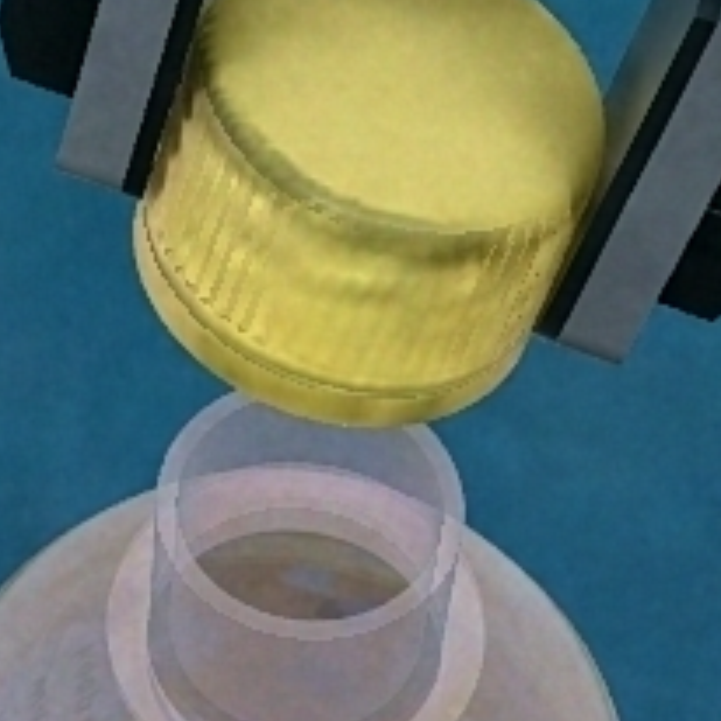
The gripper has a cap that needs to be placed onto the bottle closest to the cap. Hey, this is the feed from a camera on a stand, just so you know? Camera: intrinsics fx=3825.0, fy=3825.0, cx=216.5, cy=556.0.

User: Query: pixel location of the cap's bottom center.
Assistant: (335, 262)
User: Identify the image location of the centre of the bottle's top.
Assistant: (310, 504)
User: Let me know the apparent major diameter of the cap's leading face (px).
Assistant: 413
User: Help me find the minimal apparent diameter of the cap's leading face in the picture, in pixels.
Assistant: 302
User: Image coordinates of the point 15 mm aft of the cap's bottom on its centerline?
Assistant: (388, 127)
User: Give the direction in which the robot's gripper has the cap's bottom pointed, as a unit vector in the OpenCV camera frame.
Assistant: [-0.22, 0.58, 0.78]
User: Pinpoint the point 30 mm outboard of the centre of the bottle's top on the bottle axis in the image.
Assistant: (339, 294)
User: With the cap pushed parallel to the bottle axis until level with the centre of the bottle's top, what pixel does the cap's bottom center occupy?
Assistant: (303, 501)
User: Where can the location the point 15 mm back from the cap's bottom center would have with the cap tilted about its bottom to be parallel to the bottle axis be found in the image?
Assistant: (352, 140)
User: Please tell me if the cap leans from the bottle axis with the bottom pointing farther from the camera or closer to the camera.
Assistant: Closer
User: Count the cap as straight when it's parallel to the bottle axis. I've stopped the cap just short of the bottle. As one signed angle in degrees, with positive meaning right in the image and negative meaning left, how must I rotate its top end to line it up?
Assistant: -9°
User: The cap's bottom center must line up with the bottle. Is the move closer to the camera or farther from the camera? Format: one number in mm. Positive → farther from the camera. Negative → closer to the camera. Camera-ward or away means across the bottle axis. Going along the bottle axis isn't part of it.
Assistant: 0
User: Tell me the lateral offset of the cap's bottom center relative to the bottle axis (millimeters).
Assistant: 1
